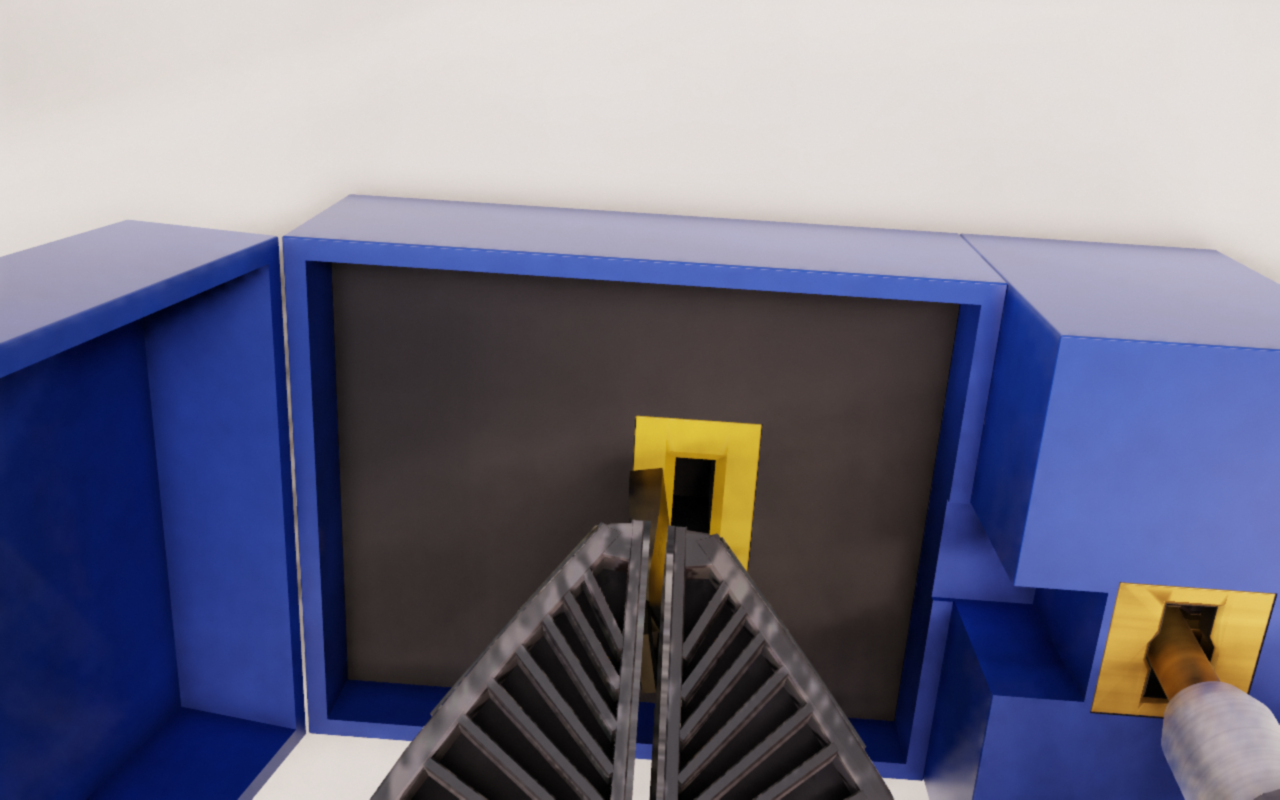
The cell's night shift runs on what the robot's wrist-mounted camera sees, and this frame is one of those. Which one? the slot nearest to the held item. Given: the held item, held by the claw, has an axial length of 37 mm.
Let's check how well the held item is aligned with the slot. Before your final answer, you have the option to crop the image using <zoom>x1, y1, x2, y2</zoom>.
<zoom>460, 390, 870, 800</zoom>
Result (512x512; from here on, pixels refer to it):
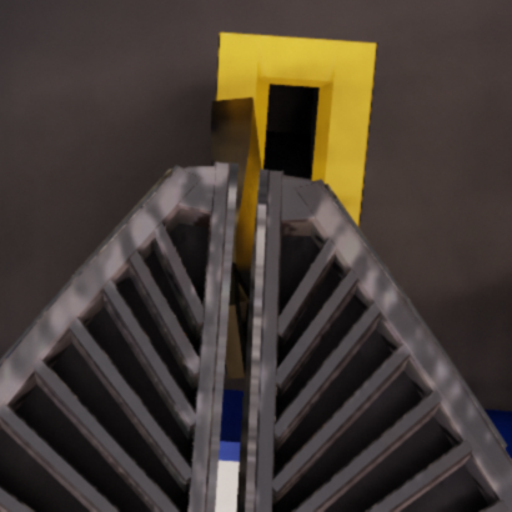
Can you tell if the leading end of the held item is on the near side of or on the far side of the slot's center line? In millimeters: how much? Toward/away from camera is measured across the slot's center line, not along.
4.9 mm to the near side
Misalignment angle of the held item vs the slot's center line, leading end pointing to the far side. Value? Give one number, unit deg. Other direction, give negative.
0
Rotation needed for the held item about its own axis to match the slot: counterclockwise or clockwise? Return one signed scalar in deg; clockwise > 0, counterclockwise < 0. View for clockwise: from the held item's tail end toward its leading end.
10
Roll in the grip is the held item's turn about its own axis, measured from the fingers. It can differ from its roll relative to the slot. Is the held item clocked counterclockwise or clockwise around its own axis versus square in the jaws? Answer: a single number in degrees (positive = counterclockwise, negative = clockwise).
10
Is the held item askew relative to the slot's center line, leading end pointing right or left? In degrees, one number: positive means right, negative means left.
-1
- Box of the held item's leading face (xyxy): [211, 96, 264, 196]
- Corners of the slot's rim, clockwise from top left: (261, 80), (328, 85), (318, 199), (253, 194)
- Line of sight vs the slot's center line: 25 degrees
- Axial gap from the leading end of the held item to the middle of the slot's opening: 12.7 mm
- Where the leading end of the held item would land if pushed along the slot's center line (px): (243, 99)
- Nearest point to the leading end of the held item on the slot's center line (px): (289, 191)
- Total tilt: 1 degree
